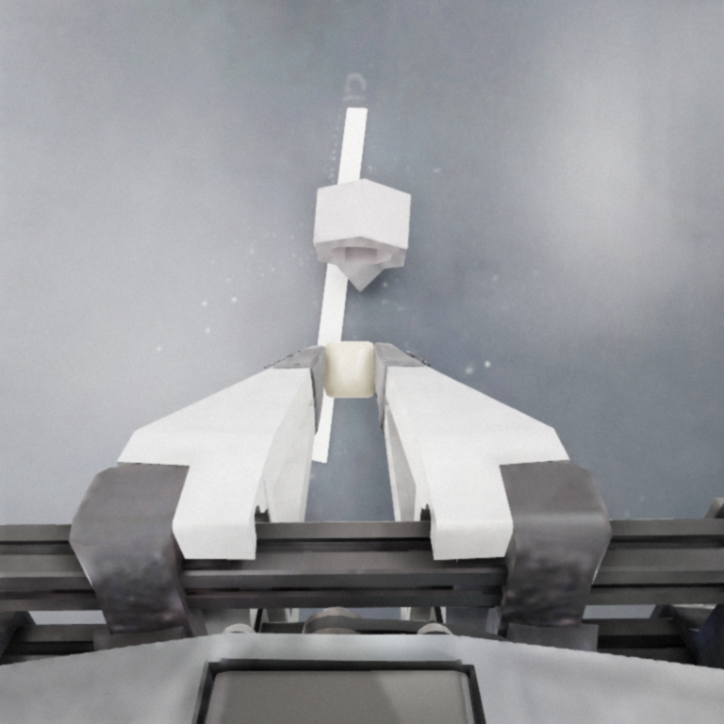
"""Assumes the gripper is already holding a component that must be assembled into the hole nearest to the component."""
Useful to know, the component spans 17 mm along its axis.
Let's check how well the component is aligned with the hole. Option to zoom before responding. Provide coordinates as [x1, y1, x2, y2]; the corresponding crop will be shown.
[210, 190, 480, 460]
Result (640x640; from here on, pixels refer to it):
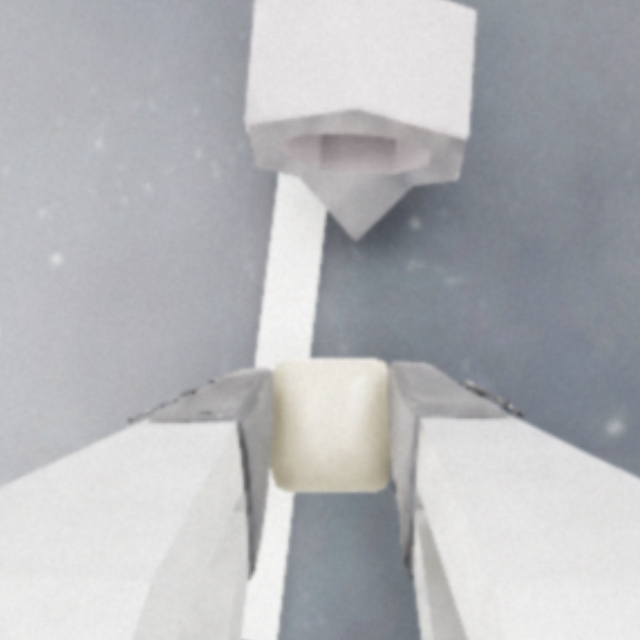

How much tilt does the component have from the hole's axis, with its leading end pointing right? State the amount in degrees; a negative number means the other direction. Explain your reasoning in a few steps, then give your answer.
Leading end at (331, 361)
10 mm back along its center line: (331, 436)
If it were straight, that would be at (325, 436)
The difference has a component of 5.5 px right
At about 7.62 px/mm, that's 5.5 / 7.62 = 0.7 mm
Its rear end leans asin(0.7 / 10) = 4° that way, so its leading end points left
=> -4

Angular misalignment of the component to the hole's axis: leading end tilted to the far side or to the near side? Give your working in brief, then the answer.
If it were straight, the component would be seen about 80° from end-on
It's seen about 77° from end-on
Its rear end leans 80 - 77 = 3° to the near side, so its leading end points to the far side
=> far side
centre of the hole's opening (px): (356, 154)
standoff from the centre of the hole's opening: 28.3 mm
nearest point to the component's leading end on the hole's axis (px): (341, 360)
